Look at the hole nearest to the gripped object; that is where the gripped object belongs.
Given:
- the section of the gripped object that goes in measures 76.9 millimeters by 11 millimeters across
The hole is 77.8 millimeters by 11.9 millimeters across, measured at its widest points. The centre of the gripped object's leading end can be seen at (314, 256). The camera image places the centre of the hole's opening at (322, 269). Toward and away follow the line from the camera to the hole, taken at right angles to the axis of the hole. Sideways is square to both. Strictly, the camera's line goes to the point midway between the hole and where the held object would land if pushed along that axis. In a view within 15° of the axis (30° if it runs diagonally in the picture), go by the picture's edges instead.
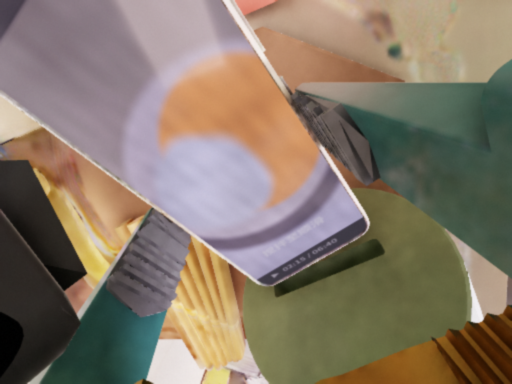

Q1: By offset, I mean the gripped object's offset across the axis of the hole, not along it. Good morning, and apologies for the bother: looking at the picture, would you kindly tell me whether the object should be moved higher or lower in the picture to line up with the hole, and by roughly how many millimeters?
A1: Lower, by 2.4 mm

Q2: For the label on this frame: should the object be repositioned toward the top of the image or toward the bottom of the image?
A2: Bottom

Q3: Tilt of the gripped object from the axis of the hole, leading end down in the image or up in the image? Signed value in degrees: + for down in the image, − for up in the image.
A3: +1

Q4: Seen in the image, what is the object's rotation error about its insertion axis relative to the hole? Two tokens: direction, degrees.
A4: anticlockwise 7

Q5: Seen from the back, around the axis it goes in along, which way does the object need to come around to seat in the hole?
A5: Clockwise

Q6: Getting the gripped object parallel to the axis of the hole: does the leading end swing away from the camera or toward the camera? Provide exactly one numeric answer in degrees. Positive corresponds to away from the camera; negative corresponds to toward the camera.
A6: +1

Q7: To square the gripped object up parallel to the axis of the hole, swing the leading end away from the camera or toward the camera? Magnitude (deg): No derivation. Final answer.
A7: away, 1°

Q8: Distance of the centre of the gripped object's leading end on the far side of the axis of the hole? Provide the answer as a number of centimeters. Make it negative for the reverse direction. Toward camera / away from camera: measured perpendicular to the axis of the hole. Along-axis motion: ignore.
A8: -0.11

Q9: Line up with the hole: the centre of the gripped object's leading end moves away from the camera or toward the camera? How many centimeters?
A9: away, 0.11 cm
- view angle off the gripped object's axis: 41°
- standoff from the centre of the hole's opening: 1.55 cm
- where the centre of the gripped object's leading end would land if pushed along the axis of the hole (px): (326, 268)
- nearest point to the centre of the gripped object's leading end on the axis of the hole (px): (310, 258)
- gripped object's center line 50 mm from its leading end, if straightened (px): (265, 209)
